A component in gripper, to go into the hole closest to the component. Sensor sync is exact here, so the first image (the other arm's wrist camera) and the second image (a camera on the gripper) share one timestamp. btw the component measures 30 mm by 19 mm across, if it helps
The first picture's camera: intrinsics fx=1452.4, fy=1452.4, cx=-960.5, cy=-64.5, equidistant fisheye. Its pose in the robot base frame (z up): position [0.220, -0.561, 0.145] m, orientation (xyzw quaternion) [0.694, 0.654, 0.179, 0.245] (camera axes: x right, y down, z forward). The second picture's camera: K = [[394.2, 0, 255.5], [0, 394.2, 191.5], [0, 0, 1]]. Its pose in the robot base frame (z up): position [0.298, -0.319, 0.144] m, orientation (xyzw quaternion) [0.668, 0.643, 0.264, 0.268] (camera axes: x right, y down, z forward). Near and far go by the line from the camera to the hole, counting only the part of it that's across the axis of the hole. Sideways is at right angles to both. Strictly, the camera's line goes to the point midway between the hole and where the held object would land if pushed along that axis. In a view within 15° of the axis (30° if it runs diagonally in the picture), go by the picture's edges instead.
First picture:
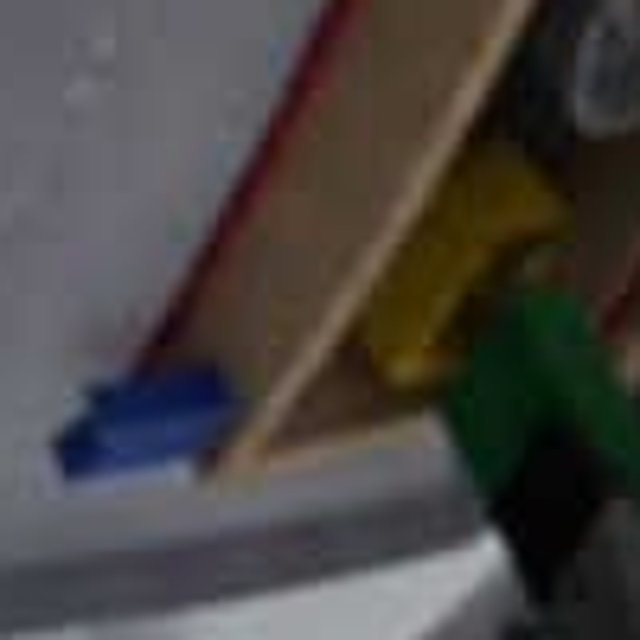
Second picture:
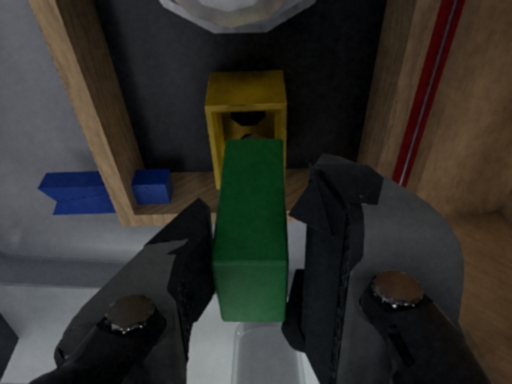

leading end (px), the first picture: (485, 313)
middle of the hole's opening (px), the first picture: (481, 303)
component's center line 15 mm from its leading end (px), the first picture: (521, 374)
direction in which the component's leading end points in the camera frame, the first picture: [0.10, -0.58, 0.81]
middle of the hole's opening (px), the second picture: (248, 150)
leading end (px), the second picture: (255, 157)
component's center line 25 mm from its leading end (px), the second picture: (254, 207)
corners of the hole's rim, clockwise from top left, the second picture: (212, 112), (279, 110), (279, 183), (221, 185)
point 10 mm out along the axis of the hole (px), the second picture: (248, 169)
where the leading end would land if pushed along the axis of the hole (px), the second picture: (255, 155)
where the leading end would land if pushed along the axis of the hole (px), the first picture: (482, 310)

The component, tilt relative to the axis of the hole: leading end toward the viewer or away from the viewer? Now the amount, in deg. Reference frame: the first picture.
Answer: away, 1°

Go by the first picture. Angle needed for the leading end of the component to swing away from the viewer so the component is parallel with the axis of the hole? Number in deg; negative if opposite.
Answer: -1

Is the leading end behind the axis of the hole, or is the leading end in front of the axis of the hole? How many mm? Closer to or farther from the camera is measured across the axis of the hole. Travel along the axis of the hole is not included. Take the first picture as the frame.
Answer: behind, 3.4 mm

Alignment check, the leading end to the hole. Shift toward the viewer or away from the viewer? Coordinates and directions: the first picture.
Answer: toward

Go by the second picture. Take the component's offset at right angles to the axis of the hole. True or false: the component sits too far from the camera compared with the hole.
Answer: True

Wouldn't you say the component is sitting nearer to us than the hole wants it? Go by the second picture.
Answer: No

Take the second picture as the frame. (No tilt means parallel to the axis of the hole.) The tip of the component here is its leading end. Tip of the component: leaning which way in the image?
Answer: Right
